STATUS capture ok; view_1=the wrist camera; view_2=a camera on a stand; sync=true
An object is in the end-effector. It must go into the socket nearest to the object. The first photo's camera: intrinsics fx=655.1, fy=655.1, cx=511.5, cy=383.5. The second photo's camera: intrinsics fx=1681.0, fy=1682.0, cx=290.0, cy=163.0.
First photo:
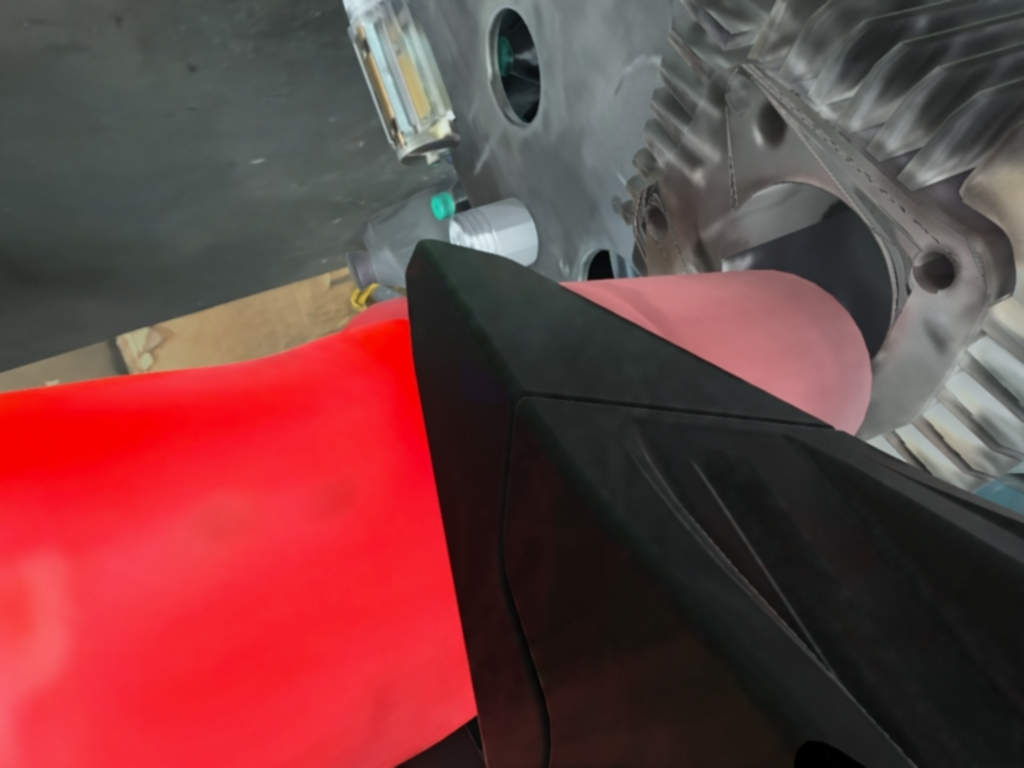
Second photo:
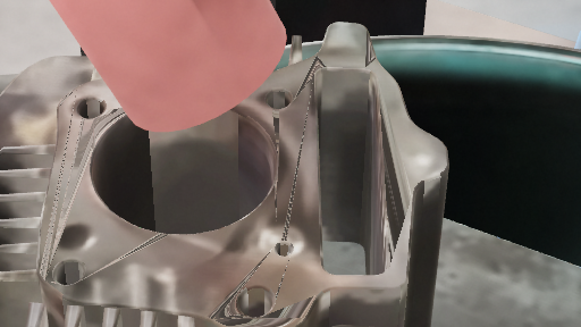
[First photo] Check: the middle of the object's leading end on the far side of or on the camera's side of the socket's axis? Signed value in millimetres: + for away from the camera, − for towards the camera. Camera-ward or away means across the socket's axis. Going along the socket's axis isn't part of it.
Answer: -0.1
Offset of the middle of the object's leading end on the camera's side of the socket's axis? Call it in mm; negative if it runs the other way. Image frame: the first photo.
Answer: 0.1
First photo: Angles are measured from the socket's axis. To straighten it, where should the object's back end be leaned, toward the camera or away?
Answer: It should be leaned away from the camera.
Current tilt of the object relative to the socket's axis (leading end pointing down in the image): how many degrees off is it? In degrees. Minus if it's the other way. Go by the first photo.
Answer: 3
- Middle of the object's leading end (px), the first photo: (755, 375)
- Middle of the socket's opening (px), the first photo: (794, 287)
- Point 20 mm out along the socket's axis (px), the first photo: (729, 314)
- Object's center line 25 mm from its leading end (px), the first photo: (704, 395)
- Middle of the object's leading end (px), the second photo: (205, 69)
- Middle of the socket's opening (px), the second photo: (184, 164)
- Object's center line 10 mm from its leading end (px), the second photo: (187, 40)
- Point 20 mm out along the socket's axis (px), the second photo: (181, 108)
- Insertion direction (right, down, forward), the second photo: [-0.01, 0.70, 0.72]
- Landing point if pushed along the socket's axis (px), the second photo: (207, 127)
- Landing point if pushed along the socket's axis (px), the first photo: (822, 344)
